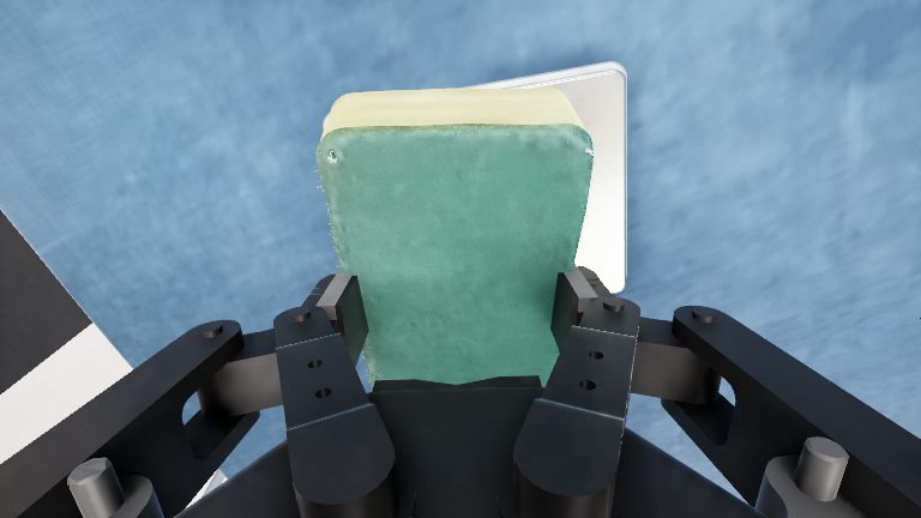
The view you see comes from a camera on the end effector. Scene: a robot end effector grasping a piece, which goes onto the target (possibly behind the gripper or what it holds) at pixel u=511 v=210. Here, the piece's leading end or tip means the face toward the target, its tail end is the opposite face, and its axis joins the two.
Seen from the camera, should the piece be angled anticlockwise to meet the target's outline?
Yes
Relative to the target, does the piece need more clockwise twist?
No.
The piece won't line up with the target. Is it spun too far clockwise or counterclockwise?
It's spun 8° too far clockwise.
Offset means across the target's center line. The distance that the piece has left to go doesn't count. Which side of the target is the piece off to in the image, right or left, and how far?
Left, 22.9 mm
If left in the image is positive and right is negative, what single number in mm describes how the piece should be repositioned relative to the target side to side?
-22.9 mm
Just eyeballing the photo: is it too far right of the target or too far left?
It's too far left.
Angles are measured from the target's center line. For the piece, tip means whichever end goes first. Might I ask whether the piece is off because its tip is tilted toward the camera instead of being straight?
Yes
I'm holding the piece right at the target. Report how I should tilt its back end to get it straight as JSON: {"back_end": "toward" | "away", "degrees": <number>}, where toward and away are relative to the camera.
{"back_end": "toward", "degrees": 10}
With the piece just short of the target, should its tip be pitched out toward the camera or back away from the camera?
Back away from the camera
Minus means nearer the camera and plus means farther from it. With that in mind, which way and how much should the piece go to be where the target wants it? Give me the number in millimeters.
+3.8 mm
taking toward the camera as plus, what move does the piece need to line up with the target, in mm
-3.8 mm
